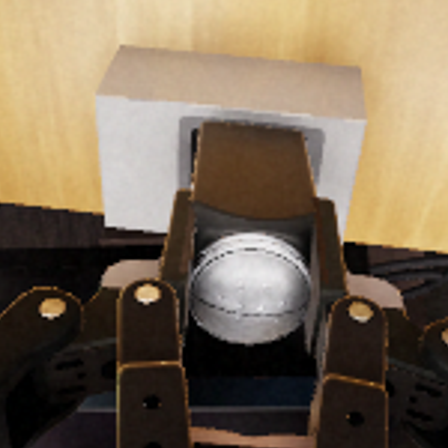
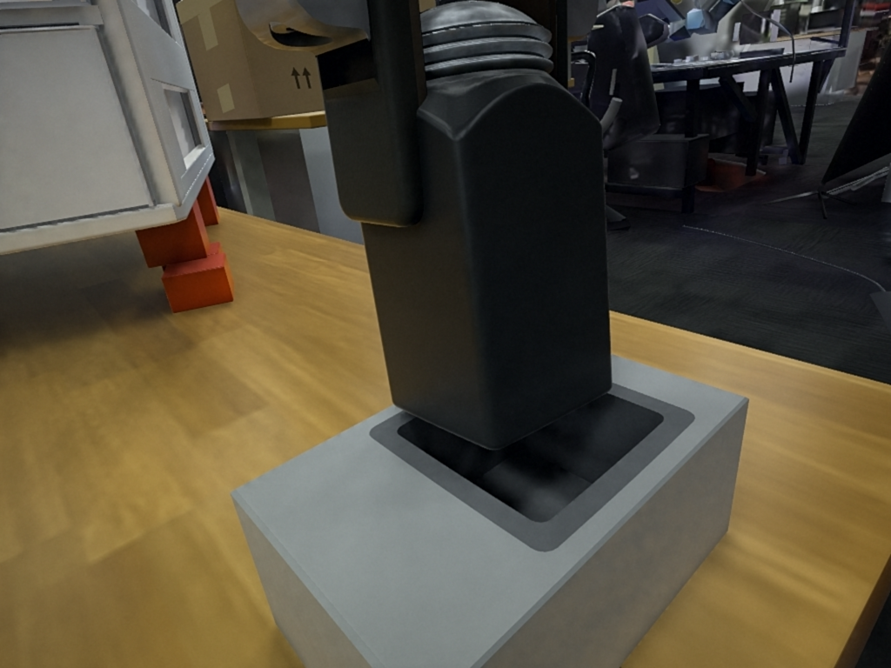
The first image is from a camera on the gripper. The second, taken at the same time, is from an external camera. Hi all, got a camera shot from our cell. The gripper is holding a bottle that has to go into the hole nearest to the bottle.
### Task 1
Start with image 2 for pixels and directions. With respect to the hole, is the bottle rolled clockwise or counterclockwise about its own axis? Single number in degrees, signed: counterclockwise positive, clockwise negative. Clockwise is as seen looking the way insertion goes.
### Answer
-3
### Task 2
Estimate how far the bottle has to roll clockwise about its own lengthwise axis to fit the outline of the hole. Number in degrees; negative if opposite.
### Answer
-3
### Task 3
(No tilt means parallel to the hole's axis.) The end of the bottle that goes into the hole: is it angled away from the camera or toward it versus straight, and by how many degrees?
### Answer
Toward the camera, 9°
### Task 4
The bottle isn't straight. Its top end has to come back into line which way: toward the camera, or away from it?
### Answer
toward
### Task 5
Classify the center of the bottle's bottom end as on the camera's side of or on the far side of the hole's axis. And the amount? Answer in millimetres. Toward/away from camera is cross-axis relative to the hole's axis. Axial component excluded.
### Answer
Far side, 5 mm
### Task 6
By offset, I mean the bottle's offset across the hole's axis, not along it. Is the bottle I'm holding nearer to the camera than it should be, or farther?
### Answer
It's farther than it should be.
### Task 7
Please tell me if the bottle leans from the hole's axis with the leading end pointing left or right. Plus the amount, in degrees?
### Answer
Right, 2 degrees
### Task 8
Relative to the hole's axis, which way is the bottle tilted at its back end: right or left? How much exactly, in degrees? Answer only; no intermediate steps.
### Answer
Left, 2 degrees
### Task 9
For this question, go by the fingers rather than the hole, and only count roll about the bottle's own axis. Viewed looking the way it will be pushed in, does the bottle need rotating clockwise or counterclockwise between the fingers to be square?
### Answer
counterclockwise
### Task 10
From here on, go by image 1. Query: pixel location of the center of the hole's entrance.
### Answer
(247, 180)
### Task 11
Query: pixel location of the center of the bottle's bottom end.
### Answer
(246, 170)
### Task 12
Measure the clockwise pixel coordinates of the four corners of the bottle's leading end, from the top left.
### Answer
(200, 118), (305, 129), (289, 217), (191, 208)
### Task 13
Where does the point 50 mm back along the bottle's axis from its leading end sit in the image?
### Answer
(249, 260)
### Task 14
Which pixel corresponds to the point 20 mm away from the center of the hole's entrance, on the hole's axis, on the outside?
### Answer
(242, 219)
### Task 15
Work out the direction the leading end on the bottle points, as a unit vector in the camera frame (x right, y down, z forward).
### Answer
[0.00, -0.49, 0.87]
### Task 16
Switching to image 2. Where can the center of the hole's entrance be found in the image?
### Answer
(527, 423)
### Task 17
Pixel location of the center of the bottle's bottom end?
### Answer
(499, 398)
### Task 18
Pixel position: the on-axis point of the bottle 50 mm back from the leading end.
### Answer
(471, 142)
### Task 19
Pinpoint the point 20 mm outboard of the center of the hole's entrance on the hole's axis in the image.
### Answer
(523, 333)
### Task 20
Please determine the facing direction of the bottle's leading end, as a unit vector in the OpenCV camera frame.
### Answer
[0.13, 0.95, 0.27]
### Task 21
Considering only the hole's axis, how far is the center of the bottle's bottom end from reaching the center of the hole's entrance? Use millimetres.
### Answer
3 mm
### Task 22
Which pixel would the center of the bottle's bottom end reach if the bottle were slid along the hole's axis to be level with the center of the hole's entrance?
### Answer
(500, 412)
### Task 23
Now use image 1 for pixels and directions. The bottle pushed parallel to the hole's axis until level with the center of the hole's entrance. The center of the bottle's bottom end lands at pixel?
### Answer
(247, 163)
